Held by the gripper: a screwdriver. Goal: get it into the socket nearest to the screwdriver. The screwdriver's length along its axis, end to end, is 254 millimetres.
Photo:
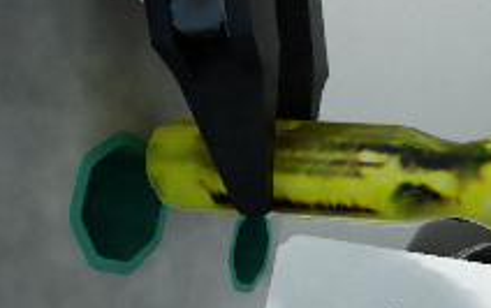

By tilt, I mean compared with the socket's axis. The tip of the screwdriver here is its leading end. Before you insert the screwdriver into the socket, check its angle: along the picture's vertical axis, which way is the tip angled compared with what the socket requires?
Down
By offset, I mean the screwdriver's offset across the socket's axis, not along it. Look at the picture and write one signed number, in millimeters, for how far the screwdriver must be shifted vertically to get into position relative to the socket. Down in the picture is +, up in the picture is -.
+11.2 mm
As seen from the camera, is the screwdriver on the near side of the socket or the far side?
far
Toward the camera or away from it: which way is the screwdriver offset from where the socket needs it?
Away
